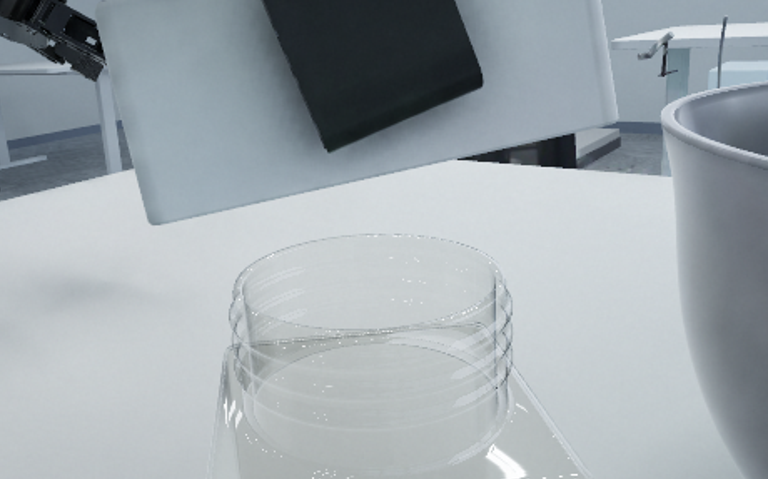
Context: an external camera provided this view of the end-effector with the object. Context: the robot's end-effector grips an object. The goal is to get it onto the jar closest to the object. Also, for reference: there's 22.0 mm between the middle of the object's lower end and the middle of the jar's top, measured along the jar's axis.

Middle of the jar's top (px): (367, 274)
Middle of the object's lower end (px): (360, 151)
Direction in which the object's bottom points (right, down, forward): [0.21, 0.97, 0.15]
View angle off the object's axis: 83 degrees
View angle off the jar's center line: 69 degrees
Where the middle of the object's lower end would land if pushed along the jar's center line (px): (367, 284)

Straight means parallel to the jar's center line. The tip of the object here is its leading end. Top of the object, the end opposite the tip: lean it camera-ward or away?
Camera-ward

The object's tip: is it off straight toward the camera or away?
Toward, by 4°.

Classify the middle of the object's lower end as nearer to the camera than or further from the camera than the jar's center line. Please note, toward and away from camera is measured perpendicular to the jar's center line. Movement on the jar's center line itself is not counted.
Nearer

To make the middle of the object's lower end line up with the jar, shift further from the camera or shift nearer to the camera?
Further

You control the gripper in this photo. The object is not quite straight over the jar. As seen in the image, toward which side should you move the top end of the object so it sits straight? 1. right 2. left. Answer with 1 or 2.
1

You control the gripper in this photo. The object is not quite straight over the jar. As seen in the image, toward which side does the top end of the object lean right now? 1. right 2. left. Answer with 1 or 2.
2

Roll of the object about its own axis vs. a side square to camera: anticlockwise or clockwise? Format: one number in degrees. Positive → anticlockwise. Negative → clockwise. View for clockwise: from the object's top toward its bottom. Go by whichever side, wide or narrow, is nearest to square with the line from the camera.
5
